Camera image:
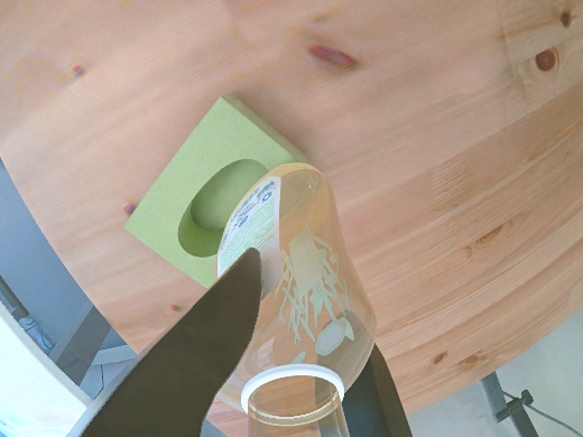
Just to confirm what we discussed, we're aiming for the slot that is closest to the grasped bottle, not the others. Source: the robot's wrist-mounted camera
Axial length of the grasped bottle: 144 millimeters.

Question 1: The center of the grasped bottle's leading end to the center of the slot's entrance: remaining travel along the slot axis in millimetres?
5 mm
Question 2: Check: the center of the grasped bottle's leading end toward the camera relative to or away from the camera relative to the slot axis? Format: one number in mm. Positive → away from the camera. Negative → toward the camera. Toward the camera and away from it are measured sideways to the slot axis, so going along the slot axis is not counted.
-7
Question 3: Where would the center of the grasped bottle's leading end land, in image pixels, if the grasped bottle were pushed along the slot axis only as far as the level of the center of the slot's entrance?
[269, 208]
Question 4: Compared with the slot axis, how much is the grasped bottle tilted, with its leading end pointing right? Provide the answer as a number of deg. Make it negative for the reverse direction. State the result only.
-1.9
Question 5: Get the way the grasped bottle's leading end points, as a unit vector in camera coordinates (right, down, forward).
[-0.02, -0.23, 0.97]
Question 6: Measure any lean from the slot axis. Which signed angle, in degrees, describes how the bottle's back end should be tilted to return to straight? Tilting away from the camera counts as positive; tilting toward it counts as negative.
+2.9°
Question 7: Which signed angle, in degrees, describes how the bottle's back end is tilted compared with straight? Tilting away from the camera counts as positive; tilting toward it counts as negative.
-2.9°
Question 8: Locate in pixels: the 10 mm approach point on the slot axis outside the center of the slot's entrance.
[220, 218]
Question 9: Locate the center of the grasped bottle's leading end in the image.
[269, 211]
